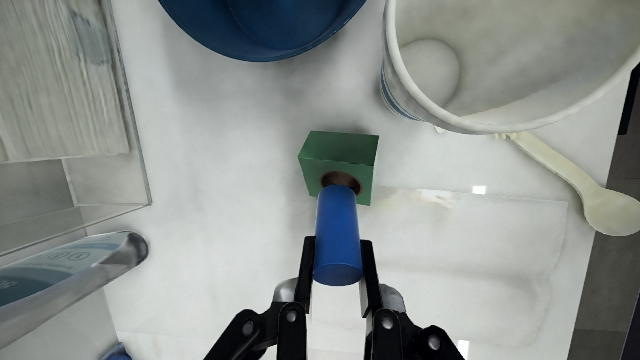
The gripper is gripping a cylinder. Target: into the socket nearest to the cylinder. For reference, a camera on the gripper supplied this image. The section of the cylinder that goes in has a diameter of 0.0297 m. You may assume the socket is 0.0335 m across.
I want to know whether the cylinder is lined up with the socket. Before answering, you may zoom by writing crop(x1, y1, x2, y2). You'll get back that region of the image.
crop(270, 120, 450, 300)
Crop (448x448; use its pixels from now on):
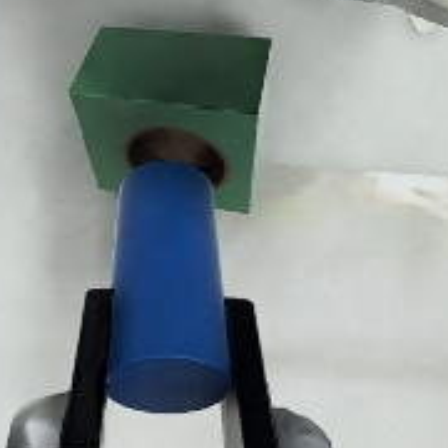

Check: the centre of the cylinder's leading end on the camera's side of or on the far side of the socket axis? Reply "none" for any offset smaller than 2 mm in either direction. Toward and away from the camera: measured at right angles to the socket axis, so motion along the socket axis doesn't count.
Camera's side

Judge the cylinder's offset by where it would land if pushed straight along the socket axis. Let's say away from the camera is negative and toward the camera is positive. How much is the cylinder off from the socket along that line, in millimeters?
+3.6 mm

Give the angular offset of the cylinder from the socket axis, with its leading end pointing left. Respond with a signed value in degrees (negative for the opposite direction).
12

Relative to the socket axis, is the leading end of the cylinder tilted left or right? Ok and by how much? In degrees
12 degrees left

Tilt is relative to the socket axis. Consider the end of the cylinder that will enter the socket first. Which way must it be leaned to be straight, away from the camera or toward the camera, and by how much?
Toward the camera, 12°

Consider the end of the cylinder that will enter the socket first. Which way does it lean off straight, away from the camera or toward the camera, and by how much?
Away from the camera, 12°

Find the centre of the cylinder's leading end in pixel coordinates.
(165, 194)

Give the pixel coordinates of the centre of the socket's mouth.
(175, 163)

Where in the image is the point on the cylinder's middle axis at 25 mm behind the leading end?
(166, 259)

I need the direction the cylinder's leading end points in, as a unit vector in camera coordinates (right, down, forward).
[0.05, -0.66, 0.75]

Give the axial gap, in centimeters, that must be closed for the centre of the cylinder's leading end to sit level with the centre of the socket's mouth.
1.50 cm

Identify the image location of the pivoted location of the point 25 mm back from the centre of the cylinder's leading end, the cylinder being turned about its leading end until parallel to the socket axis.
(145, 264)

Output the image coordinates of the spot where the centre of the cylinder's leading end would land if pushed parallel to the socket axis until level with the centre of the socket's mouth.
(176, 157)
